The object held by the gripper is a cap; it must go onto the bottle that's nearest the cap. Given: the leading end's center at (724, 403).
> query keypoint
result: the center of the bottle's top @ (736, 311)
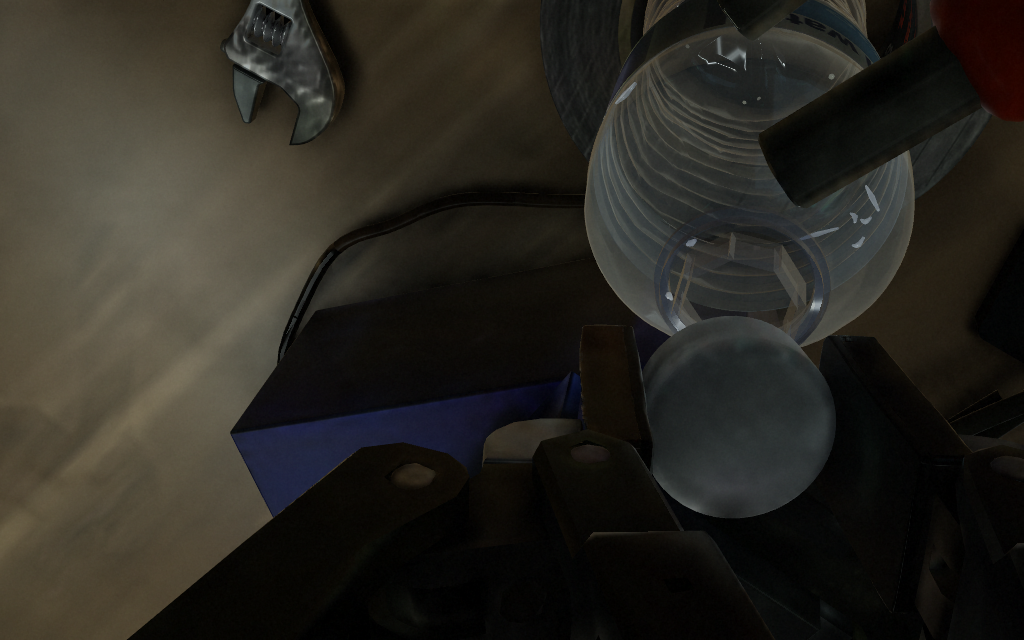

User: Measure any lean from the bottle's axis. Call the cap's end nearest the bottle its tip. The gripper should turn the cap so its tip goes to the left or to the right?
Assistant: So the tip goes to the right.
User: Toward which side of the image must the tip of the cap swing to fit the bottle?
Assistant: Right
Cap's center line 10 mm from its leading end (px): (738, 434)
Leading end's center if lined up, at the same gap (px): (728, 407)
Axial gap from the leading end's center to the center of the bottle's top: 27.7 mm
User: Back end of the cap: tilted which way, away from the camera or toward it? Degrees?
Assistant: Toward the camera, 10°
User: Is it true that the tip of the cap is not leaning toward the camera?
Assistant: Yes
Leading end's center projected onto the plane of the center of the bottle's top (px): (734, 308)
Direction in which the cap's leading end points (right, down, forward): [-0.01, -0.35, 0.94]
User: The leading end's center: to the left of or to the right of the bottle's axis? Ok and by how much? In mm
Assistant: Left, 0.5 mm
